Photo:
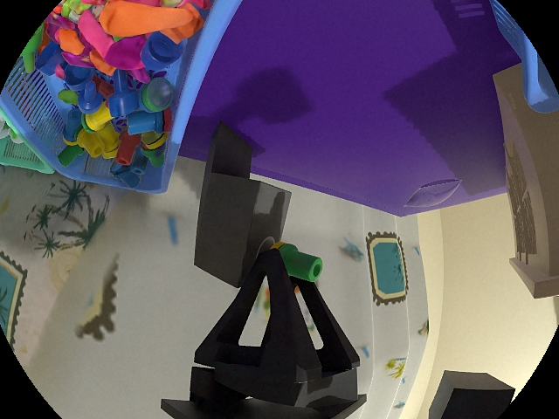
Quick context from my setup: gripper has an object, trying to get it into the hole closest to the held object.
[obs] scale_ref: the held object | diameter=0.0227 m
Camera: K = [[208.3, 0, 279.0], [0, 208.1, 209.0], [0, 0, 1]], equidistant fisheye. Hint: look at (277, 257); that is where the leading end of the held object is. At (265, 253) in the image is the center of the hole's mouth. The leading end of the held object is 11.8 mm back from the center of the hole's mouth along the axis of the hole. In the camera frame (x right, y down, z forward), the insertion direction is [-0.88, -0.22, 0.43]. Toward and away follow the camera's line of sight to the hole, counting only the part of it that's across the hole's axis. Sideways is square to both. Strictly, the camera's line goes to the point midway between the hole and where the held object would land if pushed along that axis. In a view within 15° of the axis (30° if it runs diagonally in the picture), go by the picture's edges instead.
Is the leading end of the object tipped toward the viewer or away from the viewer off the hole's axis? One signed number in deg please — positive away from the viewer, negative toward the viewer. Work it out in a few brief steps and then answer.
If it were straight, the object would be seen about 68° from end-on
It's seen about 52° from end-on
Its tail end leans 68 - 52 = 16° toward the viewer, so its leading end points away from the viewer
Final answer: 16
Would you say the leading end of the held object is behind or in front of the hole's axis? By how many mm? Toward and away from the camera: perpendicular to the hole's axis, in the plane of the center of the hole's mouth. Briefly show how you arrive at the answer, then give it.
Leading end at (277, 257), hole at (265, 253)
Gap along the axis ≈ 11.8 mm
Pushed straight in, it lands at (262, 252)
Its miss has a component of 3.7 px toward the viewer
Scale that way ≈ 0.61 px/mm
Offset = 3.7 / 0.61 = 6.1 mm
Final answer: 6.1 mm in front
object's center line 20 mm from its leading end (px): (301, 265)
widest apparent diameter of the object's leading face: 33 px
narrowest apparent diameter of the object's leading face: 20 px
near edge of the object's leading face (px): (266, 254)
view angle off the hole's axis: 65°
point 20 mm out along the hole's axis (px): (290, 262)
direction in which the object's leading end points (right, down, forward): [-0.75, -0.10, 0.65]
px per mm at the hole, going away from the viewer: 0.6
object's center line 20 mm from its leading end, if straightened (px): (304, 267)
